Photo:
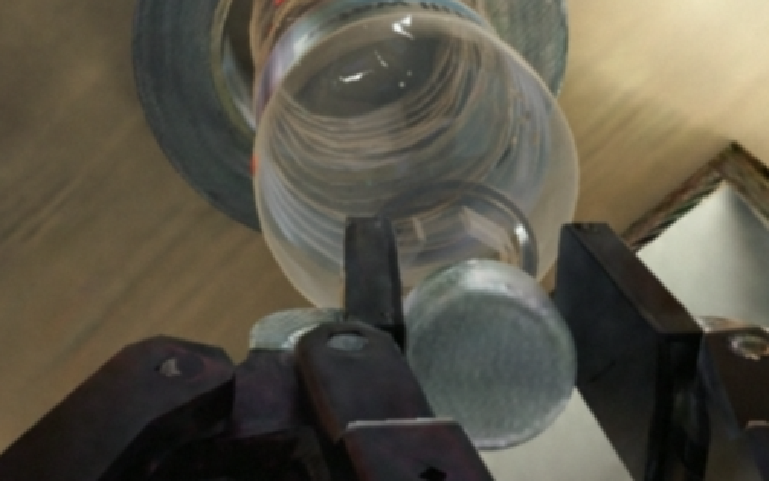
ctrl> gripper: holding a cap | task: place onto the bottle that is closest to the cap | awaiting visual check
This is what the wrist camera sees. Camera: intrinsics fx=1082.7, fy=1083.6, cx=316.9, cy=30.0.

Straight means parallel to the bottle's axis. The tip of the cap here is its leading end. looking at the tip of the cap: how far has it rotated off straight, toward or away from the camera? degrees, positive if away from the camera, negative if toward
+2°
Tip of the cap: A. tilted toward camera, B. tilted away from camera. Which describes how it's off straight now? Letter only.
B
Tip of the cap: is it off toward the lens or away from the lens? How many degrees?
Away from the lens, 2°
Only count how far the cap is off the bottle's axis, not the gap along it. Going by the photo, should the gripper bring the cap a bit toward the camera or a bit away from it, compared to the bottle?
A bit toward the camera, 6.2 mm.
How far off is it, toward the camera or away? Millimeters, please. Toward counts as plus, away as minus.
-6.2 mm
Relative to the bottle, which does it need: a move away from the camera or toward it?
toward
